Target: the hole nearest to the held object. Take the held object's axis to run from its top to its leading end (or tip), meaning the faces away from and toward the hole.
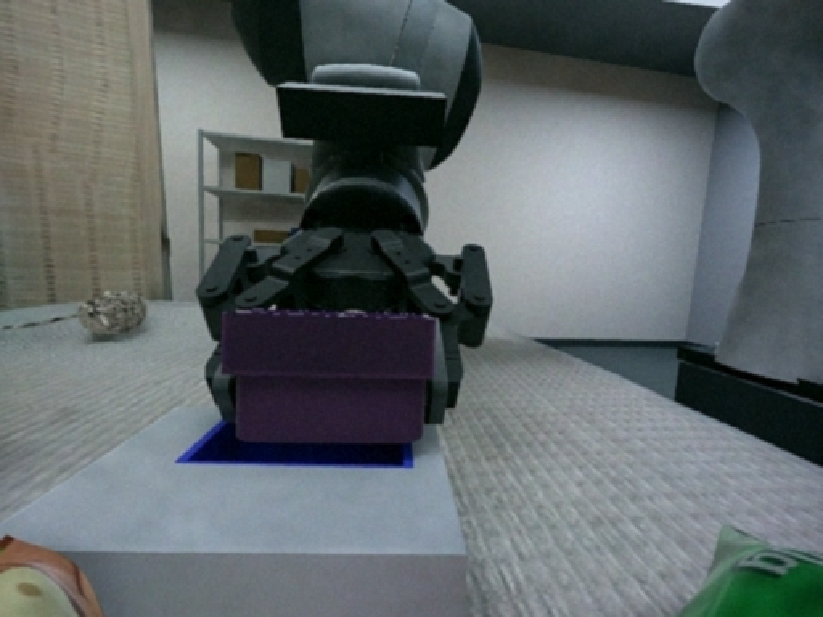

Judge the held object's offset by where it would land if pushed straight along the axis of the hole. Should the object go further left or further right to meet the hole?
left
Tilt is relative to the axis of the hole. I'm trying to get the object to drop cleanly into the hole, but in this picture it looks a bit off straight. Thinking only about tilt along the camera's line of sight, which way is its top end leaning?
Away from the camera
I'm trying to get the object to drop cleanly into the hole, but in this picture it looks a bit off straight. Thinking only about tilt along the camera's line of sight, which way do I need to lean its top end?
Toward the camera
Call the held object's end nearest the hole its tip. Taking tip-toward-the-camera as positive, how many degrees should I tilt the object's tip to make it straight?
-5.6 degrees
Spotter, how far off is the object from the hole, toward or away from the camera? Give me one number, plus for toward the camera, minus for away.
+2.0 mm
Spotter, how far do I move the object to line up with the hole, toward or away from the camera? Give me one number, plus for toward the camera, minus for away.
-2.0 mm
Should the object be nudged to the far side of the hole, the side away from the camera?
Yes
